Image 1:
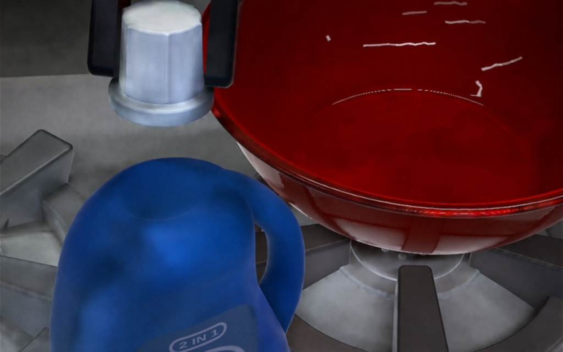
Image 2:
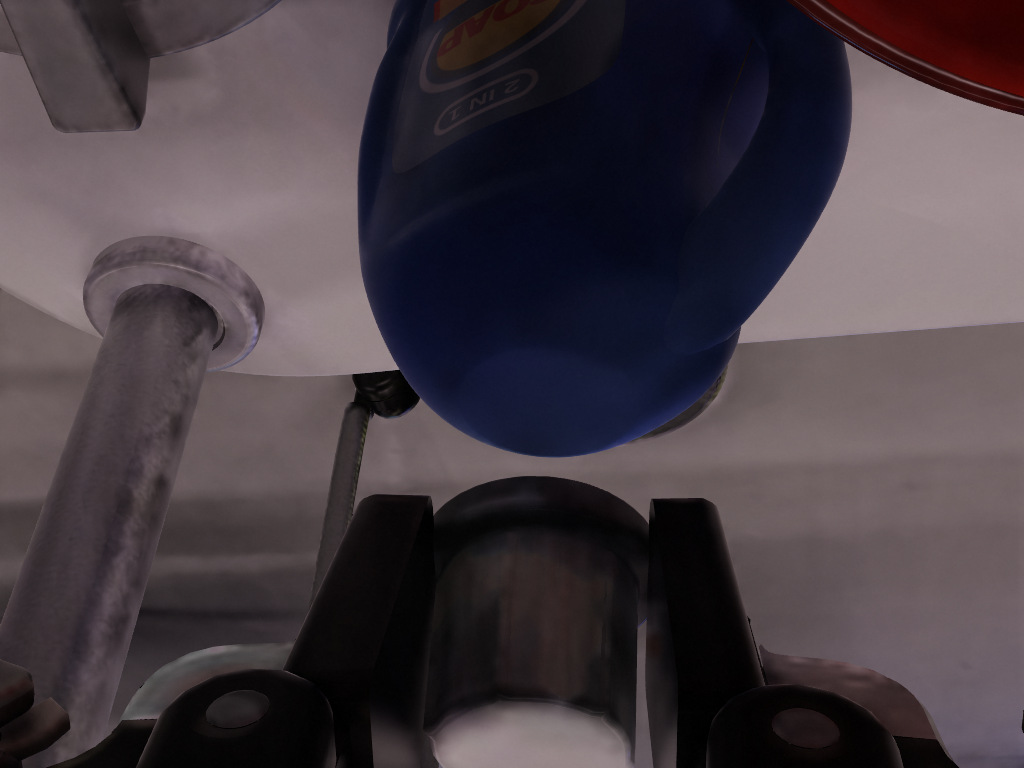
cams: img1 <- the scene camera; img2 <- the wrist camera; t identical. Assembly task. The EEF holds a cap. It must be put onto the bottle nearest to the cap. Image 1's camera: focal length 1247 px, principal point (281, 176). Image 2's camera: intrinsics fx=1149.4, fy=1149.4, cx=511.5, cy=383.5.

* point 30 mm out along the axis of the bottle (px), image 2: (534, 620)

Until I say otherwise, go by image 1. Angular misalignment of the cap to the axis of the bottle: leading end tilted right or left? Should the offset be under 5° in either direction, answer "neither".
neither

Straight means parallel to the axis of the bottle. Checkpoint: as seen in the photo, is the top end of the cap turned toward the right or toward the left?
right
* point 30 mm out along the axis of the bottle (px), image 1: (155, 97)
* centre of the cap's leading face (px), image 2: (540, 554)

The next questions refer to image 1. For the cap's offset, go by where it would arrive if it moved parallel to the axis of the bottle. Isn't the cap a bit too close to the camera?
No
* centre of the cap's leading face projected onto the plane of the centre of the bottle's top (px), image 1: (165, 175)
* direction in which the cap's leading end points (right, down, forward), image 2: [0.06, -0.68, 0.73]
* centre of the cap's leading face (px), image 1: (161, 101)
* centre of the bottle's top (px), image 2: (549, 404)

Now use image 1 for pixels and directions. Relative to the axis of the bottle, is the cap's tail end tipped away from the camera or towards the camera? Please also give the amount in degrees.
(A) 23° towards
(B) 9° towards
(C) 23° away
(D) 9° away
D

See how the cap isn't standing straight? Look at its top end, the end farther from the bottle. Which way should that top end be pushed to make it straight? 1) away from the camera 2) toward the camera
2
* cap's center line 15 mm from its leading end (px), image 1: (161, 47)
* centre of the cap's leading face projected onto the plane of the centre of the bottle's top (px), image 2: (552, 378)
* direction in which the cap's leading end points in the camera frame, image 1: [-0.05, 0.84, 0.54]
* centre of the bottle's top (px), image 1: (160, 188)
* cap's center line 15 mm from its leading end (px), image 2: (534, 672)

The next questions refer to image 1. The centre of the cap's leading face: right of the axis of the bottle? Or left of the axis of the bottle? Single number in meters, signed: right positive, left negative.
+0.001

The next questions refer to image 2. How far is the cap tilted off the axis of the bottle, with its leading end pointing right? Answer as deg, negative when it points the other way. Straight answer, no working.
-1

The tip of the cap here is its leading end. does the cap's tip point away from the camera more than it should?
yes
